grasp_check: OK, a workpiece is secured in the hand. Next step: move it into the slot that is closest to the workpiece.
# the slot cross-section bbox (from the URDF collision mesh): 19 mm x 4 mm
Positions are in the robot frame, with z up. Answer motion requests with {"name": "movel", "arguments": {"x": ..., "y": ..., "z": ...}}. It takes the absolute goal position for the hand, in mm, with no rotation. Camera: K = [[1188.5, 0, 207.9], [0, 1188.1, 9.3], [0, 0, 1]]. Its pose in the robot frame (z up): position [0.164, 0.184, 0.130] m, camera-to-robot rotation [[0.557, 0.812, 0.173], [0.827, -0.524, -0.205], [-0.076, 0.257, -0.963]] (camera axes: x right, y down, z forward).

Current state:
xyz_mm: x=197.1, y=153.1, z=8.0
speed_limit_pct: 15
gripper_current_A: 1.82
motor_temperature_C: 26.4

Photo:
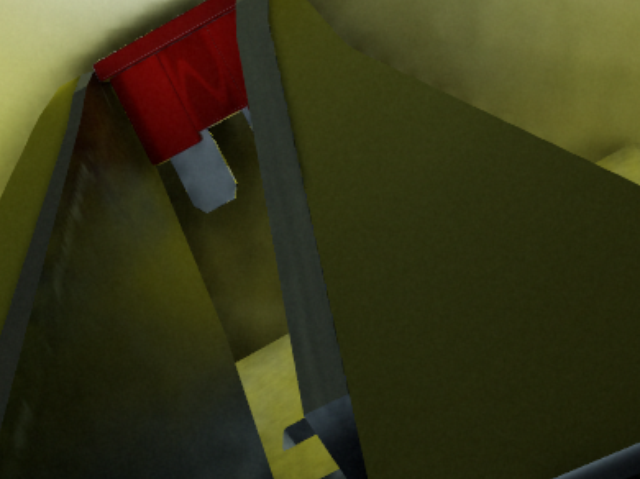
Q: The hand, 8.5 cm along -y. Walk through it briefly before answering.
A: Now at x=197.1, y=153.1, z=8.0
Move by x=0.0, y=-85.0, z=0.0
x: 197.1 + 0.0 = 197.1
y: 153.1 - 85.0 = 68.1
z: 8.0 + 0.0 = 8.0
Answer: {"name": "movel", "arguments": {"x": 197.1, "y": 68.1, "z": 8.0}}
